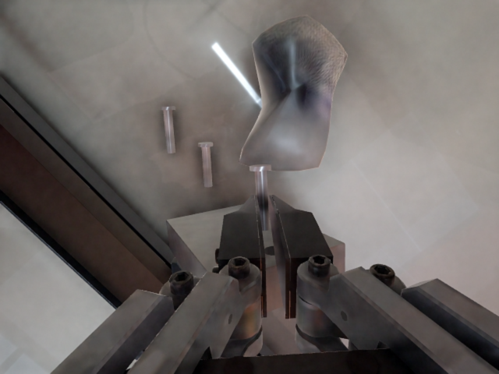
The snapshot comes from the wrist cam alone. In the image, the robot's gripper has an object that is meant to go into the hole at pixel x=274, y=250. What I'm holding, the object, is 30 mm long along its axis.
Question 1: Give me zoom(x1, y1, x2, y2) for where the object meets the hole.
zoom(210, 150, 340, 280)
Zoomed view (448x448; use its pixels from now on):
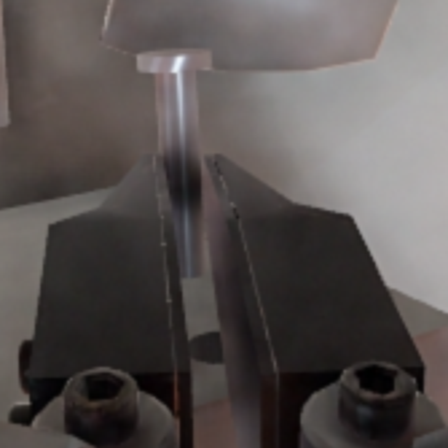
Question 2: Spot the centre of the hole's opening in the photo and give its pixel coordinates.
(221, 346)
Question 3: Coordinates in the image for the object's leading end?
(187, 272)
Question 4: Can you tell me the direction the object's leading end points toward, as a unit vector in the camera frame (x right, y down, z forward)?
[0.07, 0.98, 0.16]
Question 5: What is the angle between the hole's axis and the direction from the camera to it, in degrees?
65°
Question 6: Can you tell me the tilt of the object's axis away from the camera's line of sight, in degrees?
72°
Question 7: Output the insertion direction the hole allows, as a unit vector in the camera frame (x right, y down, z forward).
[0.07, 0.97, 0.22]
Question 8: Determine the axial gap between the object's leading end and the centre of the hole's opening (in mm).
6.7 mm
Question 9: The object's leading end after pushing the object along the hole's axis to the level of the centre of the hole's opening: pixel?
(190, 318)
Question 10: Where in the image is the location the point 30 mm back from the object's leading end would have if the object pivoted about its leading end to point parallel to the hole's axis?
(175, 54)
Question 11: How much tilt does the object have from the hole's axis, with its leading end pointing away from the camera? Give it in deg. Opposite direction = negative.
-3
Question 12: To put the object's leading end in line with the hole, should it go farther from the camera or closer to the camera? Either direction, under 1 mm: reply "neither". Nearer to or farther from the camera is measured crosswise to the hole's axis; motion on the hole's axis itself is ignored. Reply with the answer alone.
Closer
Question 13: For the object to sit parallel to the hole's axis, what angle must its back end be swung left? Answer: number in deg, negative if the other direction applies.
0
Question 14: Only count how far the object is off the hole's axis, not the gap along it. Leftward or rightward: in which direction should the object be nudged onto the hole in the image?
Rightward
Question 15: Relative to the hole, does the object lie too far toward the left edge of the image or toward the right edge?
It lies too far toward the left edge.
